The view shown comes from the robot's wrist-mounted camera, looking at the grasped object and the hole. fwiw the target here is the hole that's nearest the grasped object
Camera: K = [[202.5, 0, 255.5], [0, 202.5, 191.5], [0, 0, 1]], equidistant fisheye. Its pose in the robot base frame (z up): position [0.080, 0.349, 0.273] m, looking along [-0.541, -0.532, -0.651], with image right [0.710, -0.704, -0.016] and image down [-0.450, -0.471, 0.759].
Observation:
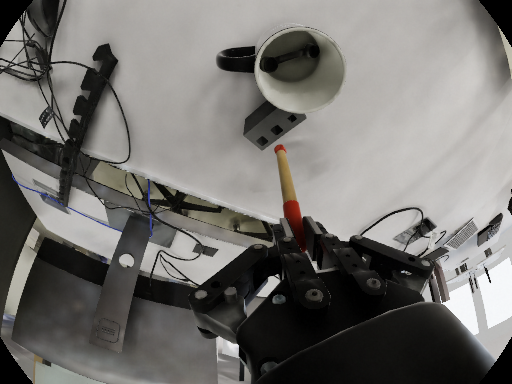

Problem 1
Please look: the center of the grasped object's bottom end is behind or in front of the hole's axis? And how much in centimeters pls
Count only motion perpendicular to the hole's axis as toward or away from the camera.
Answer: Behind, 0.77 cm

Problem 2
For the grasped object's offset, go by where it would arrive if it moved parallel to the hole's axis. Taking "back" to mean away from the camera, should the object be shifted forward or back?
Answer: forward

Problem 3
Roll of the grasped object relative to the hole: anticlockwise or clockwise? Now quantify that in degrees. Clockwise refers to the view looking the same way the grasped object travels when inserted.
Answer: Hard to tell from this view: somewhere between 31° clockwise and 0°. A closer look or another angle would help.

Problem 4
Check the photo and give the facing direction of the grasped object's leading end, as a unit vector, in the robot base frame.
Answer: [-0.03, 0.04, -1.00]

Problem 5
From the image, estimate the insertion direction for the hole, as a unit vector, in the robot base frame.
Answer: [0.00, 0.00, -1.00]

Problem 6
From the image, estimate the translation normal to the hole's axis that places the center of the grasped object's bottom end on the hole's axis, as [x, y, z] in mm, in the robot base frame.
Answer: [3.5, 6.9, 0.0]

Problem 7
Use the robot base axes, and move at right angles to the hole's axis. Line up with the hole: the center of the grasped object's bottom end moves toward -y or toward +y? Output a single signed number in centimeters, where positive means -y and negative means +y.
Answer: -0.69

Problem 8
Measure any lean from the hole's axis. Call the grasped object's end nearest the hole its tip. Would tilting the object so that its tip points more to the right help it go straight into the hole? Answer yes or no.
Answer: yes

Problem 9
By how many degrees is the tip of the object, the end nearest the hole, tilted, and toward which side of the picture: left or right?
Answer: 3° to the left
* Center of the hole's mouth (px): (276, 130)
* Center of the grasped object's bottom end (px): (279, 147)
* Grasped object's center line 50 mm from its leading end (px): (285, 176)
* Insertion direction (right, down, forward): [0.02, -0.76, 0.65]
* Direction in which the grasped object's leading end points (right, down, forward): [-0.04, -0.76, 0.64]
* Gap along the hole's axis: 2.78 cm
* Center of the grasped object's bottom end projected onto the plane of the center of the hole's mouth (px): (278, 134)
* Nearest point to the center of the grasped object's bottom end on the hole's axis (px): (278, 142)
